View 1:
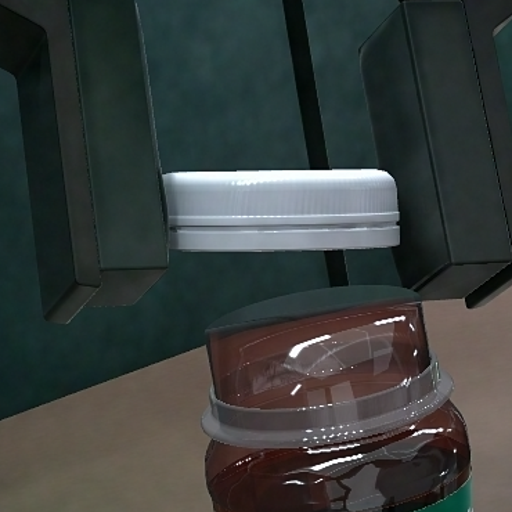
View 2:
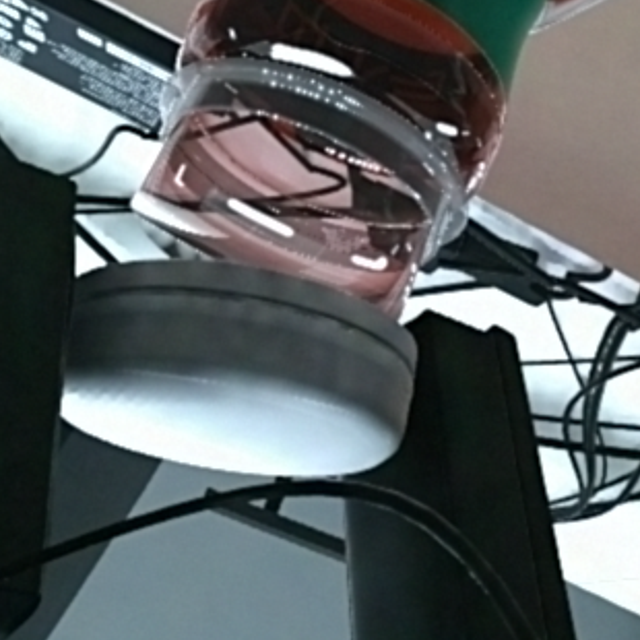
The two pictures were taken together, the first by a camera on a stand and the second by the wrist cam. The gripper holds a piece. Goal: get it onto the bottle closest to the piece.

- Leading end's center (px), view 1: (275, 246)
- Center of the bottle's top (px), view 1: (312, 315)
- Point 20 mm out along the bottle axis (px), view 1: (292, 194)
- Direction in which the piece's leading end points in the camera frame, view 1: [0.02, 1.00, 0.04]
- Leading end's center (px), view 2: (239, 329)
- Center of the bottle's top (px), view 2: (265, 263)
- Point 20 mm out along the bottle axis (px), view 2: (197, 413)
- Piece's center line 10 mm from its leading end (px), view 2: (224, 416)
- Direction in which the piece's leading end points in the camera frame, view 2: [0.13, -0.90, 0.42]
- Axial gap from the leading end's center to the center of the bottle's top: 11 mm
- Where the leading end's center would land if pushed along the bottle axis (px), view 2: (276, 246)
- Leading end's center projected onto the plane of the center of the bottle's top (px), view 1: (286, 311)
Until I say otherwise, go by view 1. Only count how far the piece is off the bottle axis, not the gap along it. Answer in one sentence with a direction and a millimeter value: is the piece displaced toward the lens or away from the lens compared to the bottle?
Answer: It is displaced 5 mm away from the lens.
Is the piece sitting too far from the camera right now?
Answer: Yes
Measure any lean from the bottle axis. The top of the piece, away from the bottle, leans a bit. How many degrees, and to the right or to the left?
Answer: 8° to the right
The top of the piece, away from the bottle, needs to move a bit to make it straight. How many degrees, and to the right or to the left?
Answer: 8° to the left
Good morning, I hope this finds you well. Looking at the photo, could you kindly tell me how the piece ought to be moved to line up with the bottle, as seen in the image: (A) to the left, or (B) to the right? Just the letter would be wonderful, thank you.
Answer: B
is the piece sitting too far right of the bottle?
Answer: no
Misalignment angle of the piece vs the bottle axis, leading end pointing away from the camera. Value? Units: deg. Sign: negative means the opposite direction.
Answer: -11
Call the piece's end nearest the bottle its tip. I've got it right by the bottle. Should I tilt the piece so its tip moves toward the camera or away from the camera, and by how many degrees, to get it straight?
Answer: Tip away from the camera, 11°
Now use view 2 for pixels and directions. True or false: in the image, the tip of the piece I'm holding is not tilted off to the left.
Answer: False
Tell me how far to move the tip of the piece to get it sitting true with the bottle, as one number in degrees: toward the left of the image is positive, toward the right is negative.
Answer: -14°
